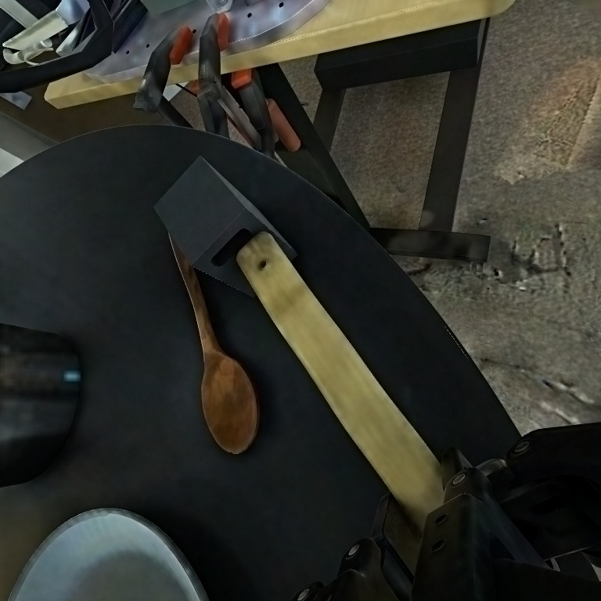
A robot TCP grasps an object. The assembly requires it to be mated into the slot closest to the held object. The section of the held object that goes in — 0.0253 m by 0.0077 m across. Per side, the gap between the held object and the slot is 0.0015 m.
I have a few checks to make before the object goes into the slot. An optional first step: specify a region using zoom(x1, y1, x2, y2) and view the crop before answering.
zoom(120, 130, 350, 360)
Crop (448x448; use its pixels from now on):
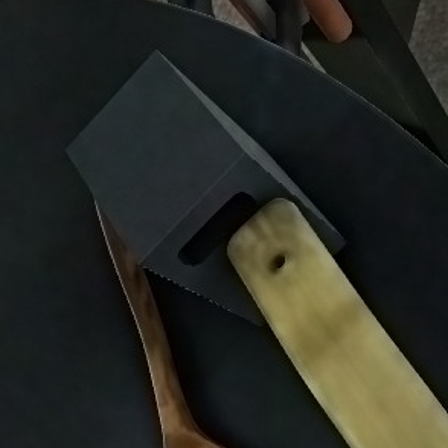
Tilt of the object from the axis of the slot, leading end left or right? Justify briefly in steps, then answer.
Leading end at (255, 220)
50 mm back along its center line: (340, 344)
If it were straight, that would be at (349, 337)
The difference has a component of 11.1 px left
At about 3.9 px/mm, that's 11.1 / 3.9 = 2.8 mm
Its back end leans asin(2.8 / 50) = 3° that way, so its leading end points right
Answer: Right
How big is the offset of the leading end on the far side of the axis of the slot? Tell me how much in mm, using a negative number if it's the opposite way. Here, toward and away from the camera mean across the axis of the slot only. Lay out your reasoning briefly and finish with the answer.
Leading end at (255, 220), slot at (217, 230)
Gap along the axis ≈ 2.5 mm
Pushed straight in, it lands at (250, 215)
Its miss has a component of 9.0 px away from the camera
Scale that way ≈ 2.37 px/mm
Offset = 9.0 / 2.37 = 3.8 mm
Answer: 3.8
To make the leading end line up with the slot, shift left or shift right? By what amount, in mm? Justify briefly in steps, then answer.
Leading end at (255, 220), slot at (217, 230)
Gap along the axis ≈ 2.5 mm
Pushed straight in, it lands at (250, 215)
Its miss has a component of 35.6 px right
Scale that way ≈ 3.43 px/mm
Offset = 35.6 / 3.43 = 10.4 mm
Answer: Left, 10.4 mm
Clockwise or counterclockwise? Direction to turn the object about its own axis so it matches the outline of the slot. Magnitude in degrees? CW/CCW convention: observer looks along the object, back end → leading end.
Counterclockwise, 1 degree
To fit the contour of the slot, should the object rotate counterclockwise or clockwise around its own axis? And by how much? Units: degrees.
Counterclockwise, 1 degree
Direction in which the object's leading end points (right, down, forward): [-0.51, -0.72, 0.48]
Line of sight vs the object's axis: 49 degrees
